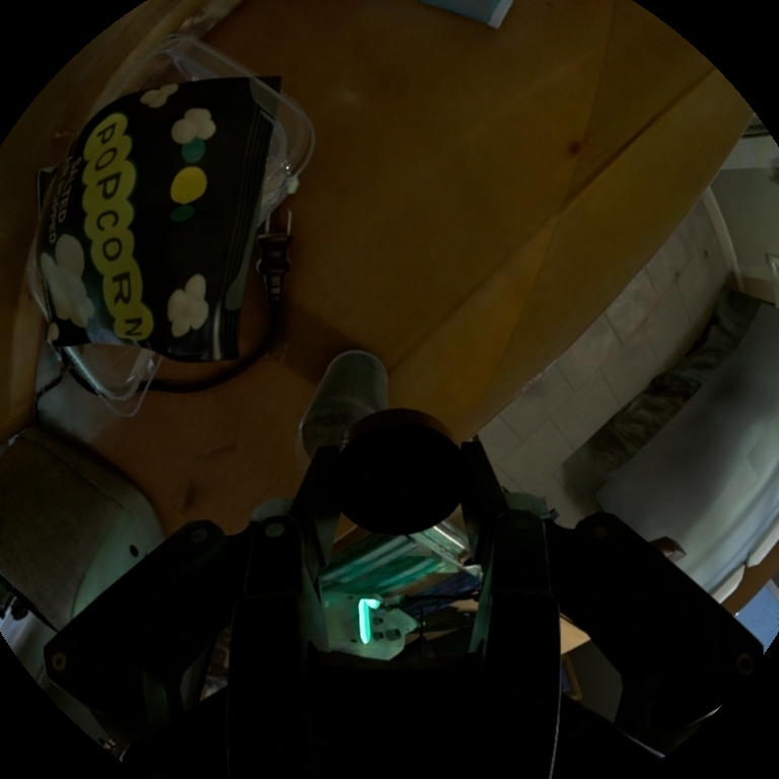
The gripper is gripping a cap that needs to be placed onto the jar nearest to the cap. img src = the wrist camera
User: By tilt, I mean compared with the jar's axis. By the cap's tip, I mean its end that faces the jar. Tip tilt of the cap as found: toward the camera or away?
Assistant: As found, the tip is tilted 4° away from the camera.
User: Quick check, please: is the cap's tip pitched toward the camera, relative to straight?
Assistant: No
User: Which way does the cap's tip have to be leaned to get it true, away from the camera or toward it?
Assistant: Toward
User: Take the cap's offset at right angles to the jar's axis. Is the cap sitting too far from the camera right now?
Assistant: No
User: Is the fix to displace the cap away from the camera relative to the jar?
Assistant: Yes
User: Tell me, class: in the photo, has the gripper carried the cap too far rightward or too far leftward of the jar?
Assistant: It has carried it too far rightward.
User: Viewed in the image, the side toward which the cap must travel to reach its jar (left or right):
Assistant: Left
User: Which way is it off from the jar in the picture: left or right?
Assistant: Right
